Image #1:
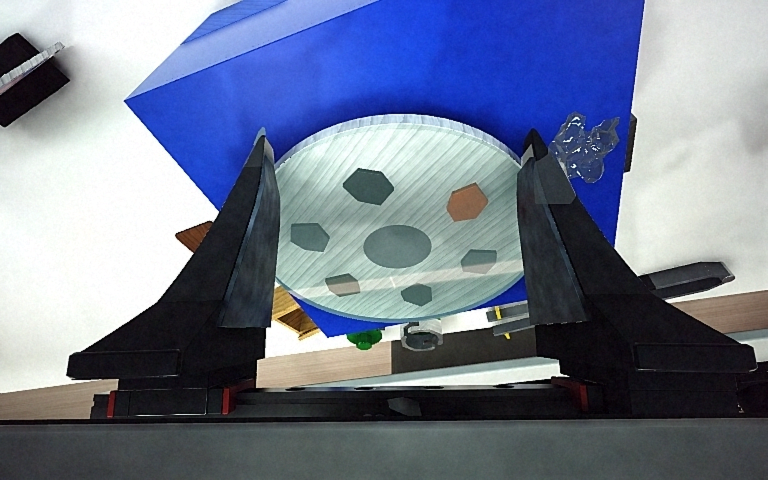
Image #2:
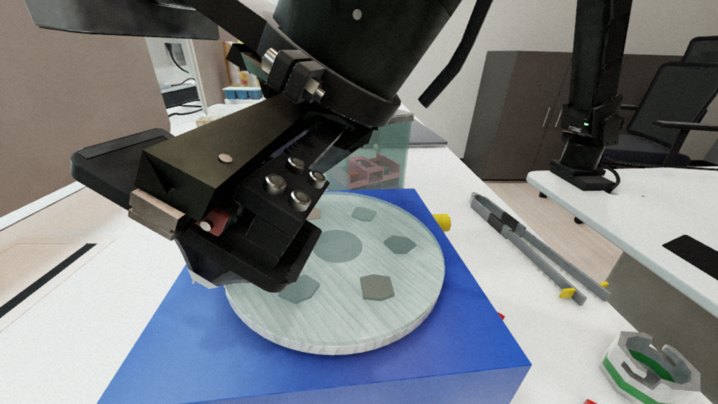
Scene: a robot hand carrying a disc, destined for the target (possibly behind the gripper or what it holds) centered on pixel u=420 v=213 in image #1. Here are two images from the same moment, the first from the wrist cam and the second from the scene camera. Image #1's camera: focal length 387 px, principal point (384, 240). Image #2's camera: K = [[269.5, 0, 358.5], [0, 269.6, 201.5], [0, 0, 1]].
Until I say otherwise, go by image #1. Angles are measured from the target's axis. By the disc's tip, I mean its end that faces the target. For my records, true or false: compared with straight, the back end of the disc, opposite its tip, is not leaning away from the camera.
False

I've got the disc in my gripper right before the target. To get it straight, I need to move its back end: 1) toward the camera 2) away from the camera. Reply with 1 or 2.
1

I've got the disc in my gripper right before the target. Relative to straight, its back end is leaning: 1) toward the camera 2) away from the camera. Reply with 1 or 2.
2

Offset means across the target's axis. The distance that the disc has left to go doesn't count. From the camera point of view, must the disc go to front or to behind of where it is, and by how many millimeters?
To front, 8.2 mm

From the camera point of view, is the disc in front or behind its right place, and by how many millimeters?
Behind, 8.2 mm

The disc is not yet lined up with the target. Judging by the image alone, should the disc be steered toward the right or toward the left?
Toward the right

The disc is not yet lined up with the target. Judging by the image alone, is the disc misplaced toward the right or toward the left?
Toward the left
